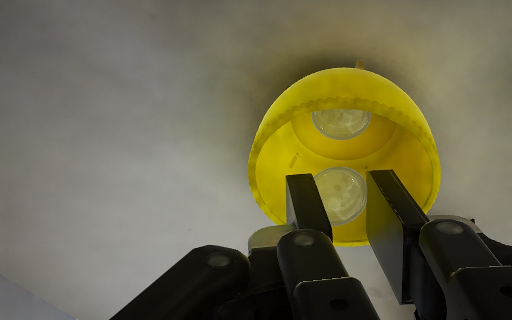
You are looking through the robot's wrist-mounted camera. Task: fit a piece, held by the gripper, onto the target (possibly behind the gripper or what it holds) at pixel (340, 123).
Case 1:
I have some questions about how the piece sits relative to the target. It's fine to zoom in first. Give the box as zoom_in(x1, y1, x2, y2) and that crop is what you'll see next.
zoom_in(240, 80, 400, 240)
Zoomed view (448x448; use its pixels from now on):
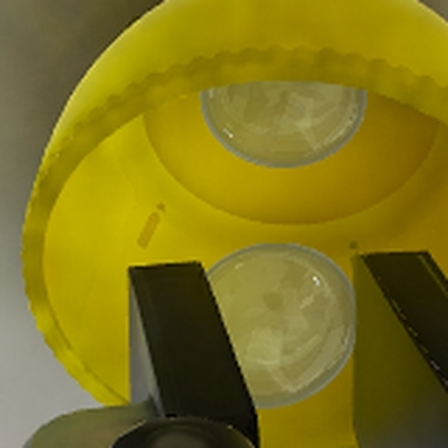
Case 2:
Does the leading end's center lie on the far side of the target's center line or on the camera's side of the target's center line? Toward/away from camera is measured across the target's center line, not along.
Far side
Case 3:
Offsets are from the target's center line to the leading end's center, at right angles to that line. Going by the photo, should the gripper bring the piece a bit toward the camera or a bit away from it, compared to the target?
A bit toward the camera, 2.5 mm.
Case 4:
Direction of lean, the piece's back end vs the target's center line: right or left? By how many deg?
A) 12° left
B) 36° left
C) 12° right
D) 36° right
C
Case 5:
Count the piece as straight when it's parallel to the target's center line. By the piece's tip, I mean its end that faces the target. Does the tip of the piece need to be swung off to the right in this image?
Yes.
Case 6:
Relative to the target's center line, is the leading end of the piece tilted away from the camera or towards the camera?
Away
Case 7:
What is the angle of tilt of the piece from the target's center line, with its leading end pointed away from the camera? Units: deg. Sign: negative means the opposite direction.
4
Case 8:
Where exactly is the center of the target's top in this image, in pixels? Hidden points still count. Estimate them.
[282, 120]
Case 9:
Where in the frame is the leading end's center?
[264, 311]
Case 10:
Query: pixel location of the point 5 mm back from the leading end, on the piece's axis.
[273, 341]
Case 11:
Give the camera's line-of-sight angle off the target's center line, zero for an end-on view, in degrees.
35
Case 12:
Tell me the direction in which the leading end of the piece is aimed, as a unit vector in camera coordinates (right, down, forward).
[-0.08, -0.56, 0.82]
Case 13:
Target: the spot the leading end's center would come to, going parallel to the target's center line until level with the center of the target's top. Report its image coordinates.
[271, 138]
